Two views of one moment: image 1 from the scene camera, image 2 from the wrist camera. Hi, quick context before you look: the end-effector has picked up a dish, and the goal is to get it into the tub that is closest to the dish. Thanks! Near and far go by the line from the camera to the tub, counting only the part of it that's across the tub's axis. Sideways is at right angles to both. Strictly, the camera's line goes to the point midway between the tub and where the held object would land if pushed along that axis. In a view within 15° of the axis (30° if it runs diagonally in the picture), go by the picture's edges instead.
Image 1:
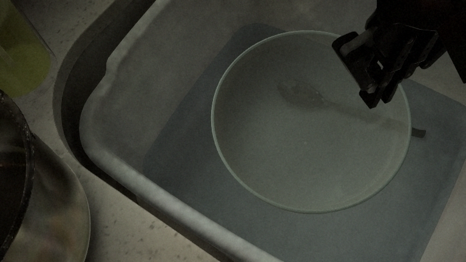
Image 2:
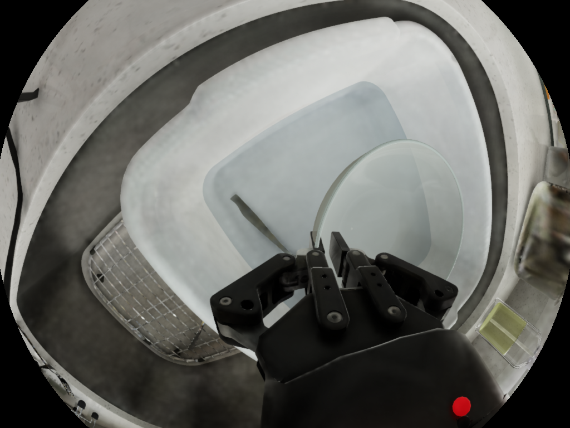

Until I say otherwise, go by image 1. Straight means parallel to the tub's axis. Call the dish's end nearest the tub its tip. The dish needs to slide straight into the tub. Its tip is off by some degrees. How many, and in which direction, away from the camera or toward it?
5.7 degrees, away from the camera.
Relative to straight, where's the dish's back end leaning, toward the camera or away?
It's leaning toward the camera.
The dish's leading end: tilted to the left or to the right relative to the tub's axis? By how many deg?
Left, 4.3 degrees
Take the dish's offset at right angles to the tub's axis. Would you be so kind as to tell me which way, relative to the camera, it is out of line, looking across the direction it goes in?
Toward the camera
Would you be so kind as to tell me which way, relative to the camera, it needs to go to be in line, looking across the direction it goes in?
Away from the camera
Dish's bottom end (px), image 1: [303, 140]
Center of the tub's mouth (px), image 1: [304, 140]
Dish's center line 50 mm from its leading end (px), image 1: [308, 121]
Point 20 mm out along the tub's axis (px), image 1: [304, 131]
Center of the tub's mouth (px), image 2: [356, 231]
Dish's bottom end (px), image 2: [372, 230]
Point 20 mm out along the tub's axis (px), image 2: [364, 237]
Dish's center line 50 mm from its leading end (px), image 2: [400, 242]
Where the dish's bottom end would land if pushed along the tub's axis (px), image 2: [362, 222]
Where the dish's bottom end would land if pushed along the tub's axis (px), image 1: [303, 150]
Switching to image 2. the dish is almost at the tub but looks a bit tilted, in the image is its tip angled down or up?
its tip is angled down.
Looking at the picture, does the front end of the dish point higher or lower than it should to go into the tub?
lower
